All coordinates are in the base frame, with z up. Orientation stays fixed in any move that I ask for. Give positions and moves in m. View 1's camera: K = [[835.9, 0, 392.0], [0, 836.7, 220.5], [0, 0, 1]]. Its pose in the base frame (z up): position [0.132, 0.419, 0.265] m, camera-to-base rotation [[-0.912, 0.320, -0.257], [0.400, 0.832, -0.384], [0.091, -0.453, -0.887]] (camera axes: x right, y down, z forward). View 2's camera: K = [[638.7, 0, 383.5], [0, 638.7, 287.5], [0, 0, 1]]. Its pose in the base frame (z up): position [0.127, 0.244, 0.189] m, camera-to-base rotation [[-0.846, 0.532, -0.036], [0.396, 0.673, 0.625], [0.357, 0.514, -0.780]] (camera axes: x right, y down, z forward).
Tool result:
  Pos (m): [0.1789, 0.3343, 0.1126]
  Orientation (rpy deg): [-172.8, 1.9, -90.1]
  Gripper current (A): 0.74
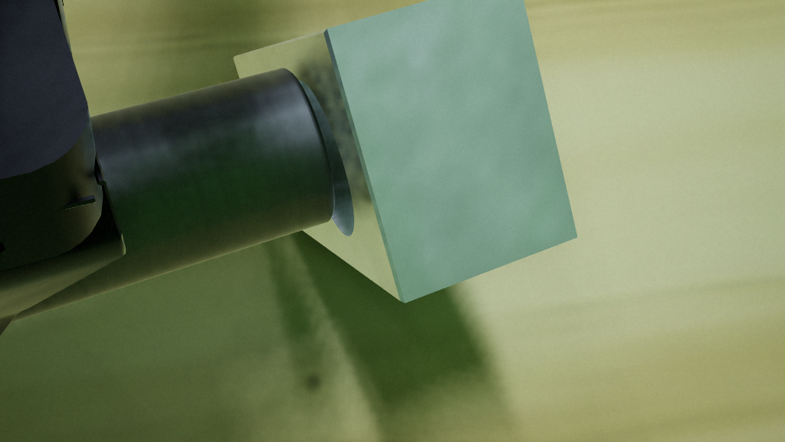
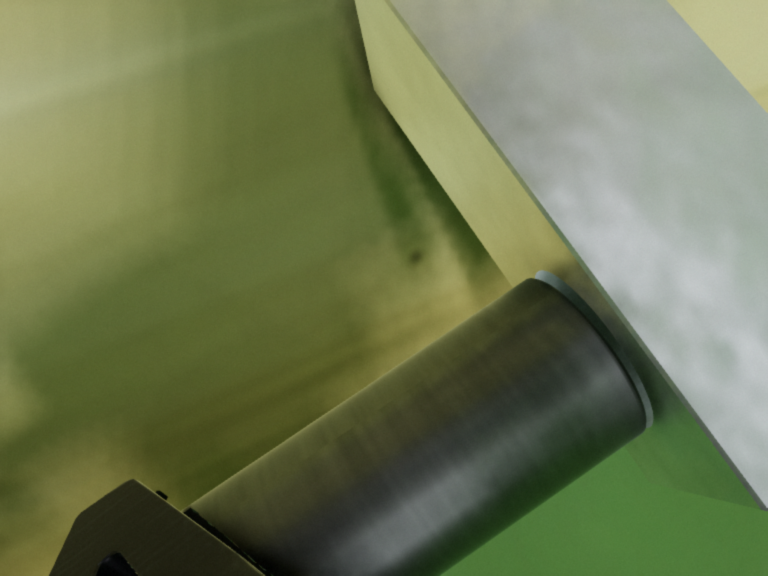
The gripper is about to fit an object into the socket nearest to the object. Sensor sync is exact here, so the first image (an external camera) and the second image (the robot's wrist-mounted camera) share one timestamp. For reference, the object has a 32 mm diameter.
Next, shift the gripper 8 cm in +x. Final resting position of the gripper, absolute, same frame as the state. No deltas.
[0.2589, 0.3343, 0.1126]
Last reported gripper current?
0.74 A
